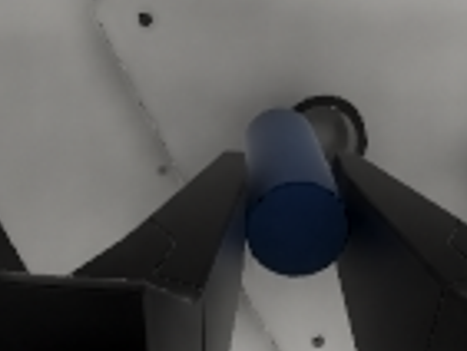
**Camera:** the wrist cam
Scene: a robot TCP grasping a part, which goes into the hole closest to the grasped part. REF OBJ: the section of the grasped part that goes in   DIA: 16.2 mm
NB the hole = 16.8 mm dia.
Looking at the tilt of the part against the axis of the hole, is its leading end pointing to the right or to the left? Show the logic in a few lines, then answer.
Leading end at (279, 141)
30 mm back along its center line: (289, 186)
If it were straight, that would be at (306, 158)
The difference has a component of 16.7 px to the left
At about 5.41 px/mm, that's 16.7 / 5.41 = 3.1 mm
Its back end leans asin(3.1 / 30) = 6° that way, so its leading end points to the right
=> right
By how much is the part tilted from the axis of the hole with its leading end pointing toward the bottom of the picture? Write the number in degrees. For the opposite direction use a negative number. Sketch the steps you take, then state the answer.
Leading end at (279, 141)
30 mm back along its center line: (289, 186)
If it were straight, that would be at (306, 158)
The difference has a component of 27.6 px toward the bottom of the picture
At about 5.45 px/mm, that's 27.6 / 5.45 = 5.1 mm
Its back end leans asin(5.1 / 30) = 10° that way, so its leading end points toward the top of the picture
=> -10
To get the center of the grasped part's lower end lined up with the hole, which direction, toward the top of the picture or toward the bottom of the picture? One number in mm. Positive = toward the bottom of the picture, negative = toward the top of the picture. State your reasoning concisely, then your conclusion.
Leading end at (279, 141), hole at (322, 141)
Gap along the axis ≈ 3.3 mm
Pushed straight in, it lands at (277, 140)
Its miss has a component of 2.4 px toward the top of the picture
Scale that way ≈ 4.23 px/mm
Offset = 2.4 / 4.23 = 0.6 mm
=> 0.6
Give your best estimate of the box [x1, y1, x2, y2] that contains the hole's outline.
[287, 105, 357, 177]
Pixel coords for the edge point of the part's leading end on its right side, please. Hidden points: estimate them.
(314, 142)
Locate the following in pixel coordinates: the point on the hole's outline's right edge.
(357, 141)
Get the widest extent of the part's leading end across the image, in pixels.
71
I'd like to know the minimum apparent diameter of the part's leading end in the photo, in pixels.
67
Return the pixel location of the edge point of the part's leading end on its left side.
(244, 141)
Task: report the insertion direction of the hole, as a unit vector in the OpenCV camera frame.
[-0.08, -0.05, 1.00]
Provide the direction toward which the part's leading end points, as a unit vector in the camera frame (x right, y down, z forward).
[0.02, -0.21, 0.98]
